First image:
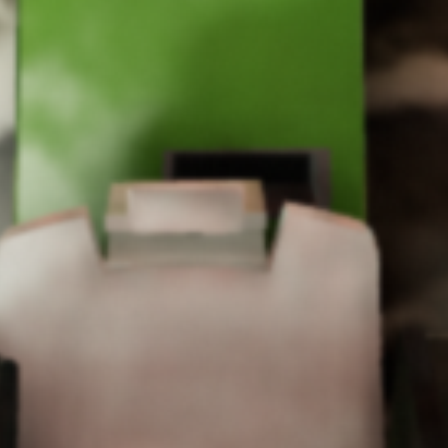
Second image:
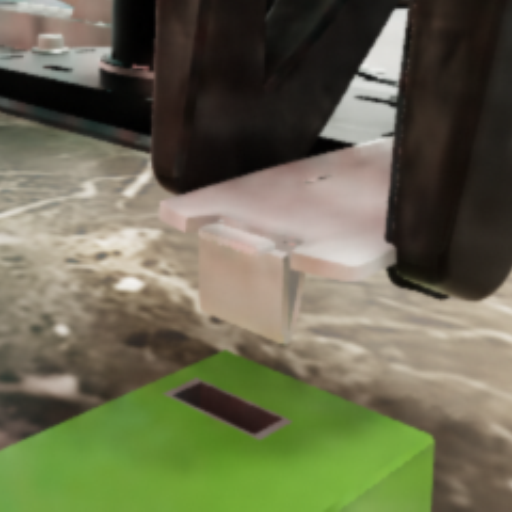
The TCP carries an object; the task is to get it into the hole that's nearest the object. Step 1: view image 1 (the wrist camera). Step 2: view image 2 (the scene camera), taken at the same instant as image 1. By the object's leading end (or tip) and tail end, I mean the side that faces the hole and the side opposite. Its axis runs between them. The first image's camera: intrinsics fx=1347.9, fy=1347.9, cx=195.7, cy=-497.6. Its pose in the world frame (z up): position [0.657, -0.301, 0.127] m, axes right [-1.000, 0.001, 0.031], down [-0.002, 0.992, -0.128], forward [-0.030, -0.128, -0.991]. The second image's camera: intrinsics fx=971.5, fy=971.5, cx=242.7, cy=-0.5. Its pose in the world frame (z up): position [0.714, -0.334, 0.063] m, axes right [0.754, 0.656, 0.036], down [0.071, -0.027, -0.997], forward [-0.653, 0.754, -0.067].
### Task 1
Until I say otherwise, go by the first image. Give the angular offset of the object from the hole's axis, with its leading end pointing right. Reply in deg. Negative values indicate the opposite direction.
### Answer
1
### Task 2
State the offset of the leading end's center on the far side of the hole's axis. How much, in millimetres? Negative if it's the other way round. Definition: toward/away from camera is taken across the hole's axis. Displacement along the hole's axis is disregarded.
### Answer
-4
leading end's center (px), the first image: x=186, y=190
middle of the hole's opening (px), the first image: x=246, y=183
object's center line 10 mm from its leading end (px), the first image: x=186, y=248
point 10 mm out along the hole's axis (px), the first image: x=256, y=235
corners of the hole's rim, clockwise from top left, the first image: x=174, y=154, x=318, y=153, x=318, y=211, x=174, y=213
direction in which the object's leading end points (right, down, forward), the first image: [-0.01, 0.14, 0.99]
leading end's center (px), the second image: x=245, y=326
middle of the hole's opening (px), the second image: x=226, y=406
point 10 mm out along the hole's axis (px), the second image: x=229, y=312
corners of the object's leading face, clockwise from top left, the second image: x=198, y=313, x=212, y=307, x=294, y=340, x=281, y=347
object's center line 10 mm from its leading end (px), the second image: x=250, y=225
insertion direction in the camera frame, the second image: [-0.04, 1.00, 0.07]
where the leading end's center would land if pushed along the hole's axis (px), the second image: x=241, y=437
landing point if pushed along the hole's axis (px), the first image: x=183, y=138
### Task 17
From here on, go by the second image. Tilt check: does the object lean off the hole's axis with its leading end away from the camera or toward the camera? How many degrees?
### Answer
away, 1°
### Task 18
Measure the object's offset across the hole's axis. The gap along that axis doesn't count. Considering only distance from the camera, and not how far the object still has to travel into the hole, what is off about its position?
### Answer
It is too close to the camera
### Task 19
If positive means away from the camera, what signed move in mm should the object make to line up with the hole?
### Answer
+6 mm
